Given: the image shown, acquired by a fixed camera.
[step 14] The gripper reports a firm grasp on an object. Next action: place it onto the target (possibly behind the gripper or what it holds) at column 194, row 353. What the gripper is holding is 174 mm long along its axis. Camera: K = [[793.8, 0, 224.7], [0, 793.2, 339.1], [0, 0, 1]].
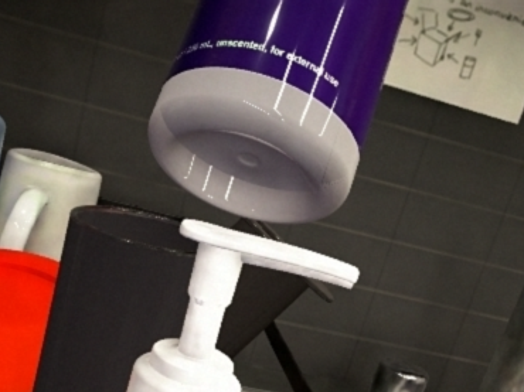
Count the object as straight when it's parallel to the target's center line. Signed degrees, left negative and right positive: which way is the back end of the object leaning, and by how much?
+4.1°
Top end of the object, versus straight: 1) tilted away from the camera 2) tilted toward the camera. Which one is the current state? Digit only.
1
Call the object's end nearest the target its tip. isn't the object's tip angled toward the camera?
yes
